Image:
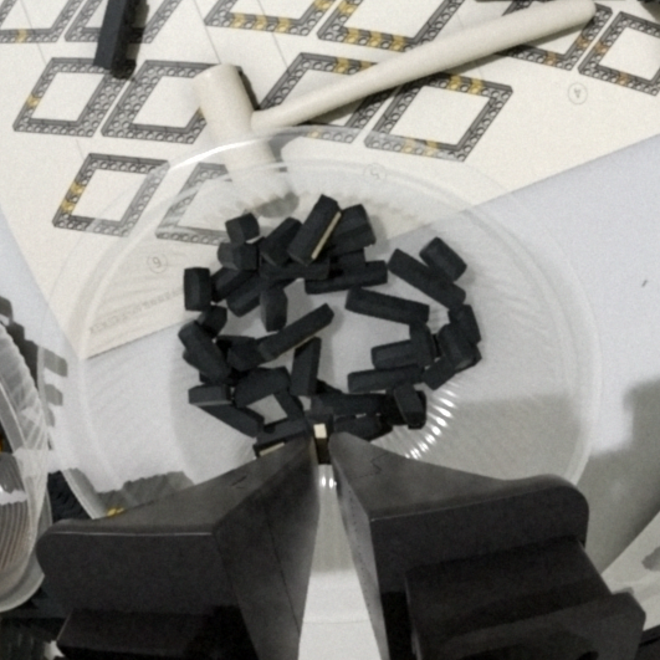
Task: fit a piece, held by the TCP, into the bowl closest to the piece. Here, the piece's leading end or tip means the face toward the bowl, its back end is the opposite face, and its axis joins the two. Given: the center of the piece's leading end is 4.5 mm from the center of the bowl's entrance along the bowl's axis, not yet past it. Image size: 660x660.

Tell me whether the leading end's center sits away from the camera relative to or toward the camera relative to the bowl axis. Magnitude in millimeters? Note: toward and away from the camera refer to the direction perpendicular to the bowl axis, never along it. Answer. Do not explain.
7 mm toward
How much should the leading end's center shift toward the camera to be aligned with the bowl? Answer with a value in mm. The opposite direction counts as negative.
-7
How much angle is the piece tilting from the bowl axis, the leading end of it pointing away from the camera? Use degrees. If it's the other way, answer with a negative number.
11
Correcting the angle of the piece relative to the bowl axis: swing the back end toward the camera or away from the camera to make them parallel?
Away
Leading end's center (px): x=322, y=432
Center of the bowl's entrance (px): x=318, y=444
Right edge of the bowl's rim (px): x=575, y=442
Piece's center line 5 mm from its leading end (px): x=322, y=440
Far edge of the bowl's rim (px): x=313, y=614
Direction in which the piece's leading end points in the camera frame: [-0.06, -0.06, 1.00]
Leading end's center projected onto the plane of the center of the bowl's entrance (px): x=322, y=423
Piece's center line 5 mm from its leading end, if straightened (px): x=322, y=443
